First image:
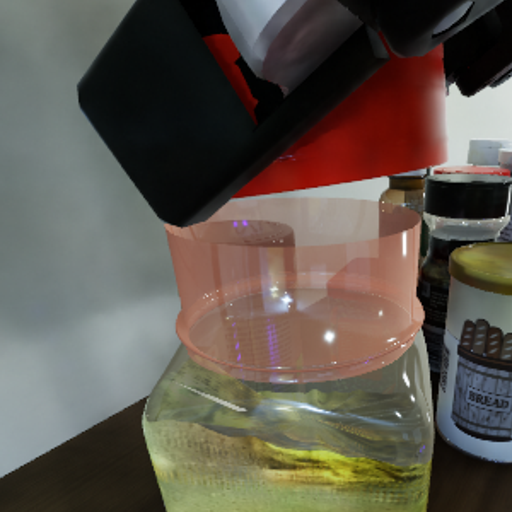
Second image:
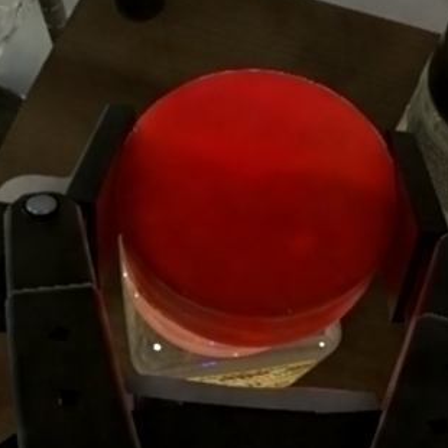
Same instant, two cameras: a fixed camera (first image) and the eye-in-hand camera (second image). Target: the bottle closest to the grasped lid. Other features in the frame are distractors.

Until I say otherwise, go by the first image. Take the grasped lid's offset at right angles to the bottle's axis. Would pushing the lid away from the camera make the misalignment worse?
Yes
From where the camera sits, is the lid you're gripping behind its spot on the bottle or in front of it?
Behind
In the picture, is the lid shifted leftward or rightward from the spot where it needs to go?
It's shifted rightward.
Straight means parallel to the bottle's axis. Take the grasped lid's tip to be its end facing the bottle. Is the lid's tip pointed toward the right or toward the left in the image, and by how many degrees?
Toward the right, 7°
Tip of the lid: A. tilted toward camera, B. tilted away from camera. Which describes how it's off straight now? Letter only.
A
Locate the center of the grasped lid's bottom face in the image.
(307, 180)
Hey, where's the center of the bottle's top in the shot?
(302, 305)
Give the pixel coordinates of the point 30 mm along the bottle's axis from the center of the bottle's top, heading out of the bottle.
(292, 151)
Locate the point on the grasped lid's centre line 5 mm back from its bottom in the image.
(302, 153)
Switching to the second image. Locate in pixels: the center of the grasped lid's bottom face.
(252, 224)
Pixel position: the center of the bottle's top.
(226, 252)
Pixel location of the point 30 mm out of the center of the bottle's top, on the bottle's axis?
(227, 212)
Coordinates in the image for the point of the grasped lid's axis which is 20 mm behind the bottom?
(259, 176)
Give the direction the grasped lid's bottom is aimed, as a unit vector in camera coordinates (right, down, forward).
[-0.07, 0.64, 0.76]
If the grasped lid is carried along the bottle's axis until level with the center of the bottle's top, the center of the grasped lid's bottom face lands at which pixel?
(247, 256)
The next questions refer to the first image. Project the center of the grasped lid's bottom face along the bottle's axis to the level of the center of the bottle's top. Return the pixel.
(313, 297)
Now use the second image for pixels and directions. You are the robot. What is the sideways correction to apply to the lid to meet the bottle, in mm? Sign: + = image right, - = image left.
-5 mm
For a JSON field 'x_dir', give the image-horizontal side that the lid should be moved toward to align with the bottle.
left
